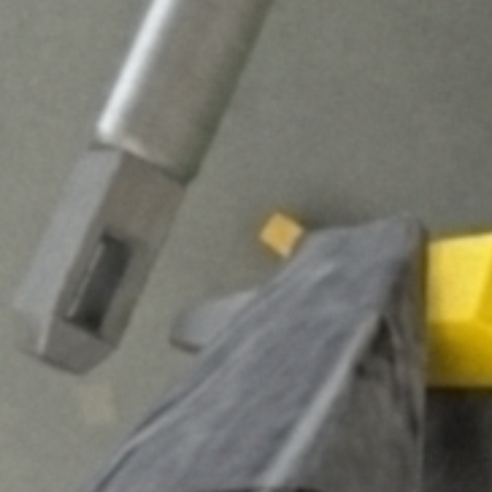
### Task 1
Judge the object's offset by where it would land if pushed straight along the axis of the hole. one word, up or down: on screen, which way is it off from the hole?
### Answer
down
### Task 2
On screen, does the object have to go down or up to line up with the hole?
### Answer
Up
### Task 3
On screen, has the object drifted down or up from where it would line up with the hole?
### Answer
Down
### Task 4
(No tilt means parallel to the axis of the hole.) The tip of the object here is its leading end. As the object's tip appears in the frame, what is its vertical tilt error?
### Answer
Tip tilted down
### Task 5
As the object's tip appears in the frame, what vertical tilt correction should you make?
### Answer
Tip tilted up
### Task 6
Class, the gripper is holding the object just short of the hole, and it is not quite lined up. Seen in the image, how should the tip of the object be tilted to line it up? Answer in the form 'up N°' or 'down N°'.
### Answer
up 8°
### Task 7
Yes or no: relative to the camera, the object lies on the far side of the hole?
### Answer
Yes
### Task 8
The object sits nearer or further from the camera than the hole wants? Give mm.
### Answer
Further, 8 mm.
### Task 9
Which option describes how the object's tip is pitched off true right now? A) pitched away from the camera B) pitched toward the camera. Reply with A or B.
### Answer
B
